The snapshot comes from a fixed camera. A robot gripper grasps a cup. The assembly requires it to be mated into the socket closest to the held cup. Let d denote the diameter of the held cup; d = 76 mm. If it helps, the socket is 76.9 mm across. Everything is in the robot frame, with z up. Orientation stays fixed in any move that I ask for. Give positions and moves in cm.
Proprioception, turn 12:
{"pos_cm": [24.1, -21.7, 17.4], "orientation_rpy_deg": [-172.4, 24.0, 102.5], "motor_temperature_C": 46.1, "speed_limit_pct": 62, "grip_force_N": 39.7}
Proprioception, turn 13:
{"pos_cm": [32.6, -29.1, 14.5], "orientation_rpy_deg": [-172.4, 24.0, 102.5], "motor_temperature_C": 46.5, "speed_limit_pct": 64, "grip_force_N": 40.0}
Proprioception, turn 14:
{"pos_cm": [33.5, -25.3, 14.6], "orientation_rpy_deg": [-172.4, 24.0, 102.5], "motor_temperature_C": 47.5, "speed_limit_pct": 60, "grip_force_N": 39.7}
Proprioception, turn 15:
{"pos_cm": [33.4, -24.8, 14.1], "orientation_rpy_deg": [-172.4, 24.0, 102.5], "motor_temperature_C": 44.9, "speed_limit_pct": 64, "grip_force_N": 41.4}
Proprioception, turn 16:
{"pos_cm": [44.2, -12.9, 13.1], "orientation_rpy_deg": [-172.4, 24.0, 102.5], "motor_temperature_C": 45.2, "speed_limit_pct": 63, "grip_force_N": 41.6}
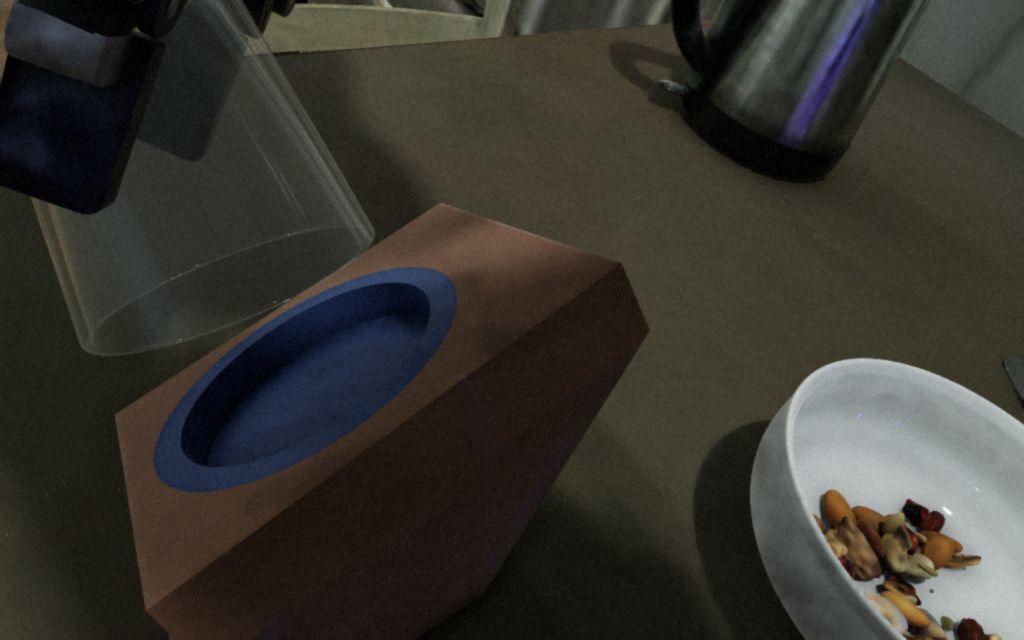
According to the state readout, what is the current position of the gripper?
[44.2, -12.9, 13.1]
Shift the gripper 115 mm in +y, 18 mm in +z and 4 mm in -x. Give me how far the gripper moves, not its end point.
[-0.4, 11.5, 1.8]
